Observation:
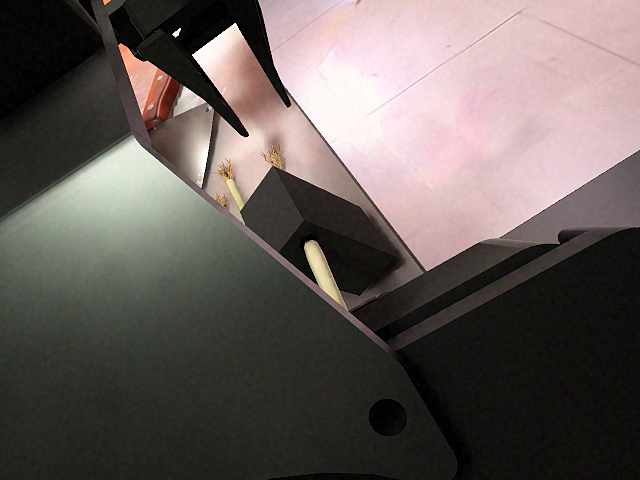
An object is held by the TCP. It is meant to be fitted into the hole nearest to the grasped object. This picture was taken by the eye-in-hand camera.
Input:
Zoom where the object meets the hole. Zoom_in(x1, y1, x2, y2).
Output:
zoom_in(250, 190, 350, 290)
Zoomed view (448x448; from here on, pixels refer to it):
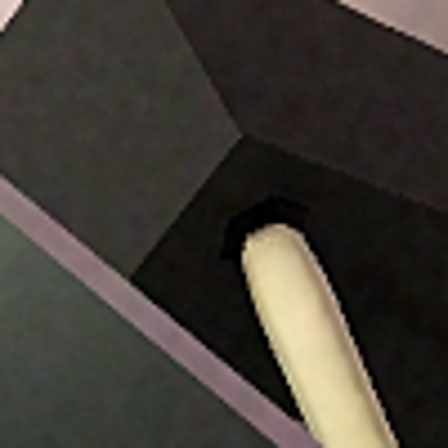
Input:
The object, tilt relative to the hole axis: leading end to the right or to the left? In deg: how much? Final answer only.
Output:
4° right
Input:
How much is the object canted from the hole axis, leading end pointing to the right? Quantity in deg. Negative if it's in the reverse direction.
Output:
4
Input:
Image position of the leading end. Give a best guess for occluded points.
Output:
[266, 236]
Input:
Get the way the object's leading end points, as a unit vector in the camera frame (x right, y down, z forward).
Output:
[-0.31, -0.67, 0.68]
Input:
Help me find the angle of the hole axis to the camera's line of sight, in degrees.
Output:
47
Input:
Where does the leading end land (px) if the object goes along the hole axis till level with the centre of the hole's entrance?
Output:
[257, 220]
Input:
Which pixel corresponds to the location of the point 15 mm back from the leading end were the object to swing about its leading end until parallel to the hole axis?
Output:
[325, 344]
